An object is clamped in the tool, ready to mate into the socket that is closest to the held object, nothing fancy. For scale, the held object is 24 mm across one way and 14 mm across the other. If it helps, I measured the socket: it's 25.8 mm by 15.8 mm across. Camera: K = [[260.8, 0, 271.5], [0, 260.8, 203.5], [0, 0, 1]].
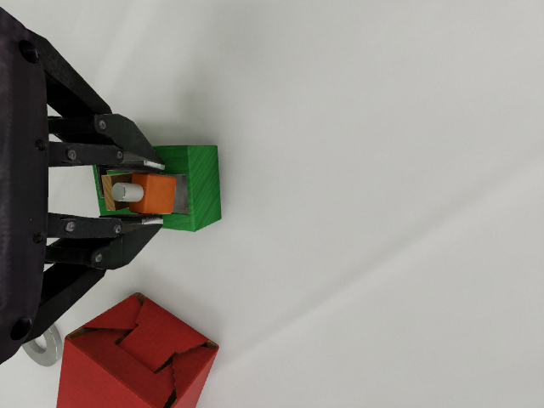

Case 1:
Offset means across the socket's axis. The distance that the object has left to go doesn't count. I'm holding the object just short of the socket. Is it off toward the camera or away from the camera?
It's off away from the camera.
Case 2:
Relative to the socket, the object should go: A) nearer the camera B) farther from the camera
A
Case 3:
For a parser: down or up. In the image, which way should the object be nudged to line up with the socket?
down
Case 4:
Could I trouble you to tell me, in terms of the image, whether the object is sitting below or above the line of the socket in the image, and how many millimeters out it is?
Above, 1.3 mm
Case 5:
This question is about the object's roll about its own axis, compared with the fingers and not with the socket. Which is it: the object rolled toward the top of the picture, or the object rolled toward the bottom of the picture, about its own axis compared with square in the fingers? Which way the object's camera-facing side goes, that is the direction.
Down
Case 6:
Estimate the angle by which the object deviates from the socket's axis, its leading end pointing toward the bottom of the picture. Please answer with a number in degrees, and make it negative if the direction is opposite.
12
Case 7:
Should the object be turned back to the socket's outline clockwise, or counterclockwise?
counterclockwise
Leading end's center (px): [168, 194]
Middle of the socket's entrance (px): [176, 194]
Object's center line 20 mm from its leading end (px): [142, 193]
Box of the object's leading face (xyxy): [158, 175, 178, 213]
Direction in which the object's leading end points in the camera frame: [0.36, 0.00, 0.93]
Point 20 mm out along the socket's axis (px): [153, 199]
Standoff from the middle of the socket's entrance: 3.8 mm
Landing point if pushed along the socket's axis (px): [172, 193]
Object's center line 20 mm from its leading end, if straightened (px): [143, 200]
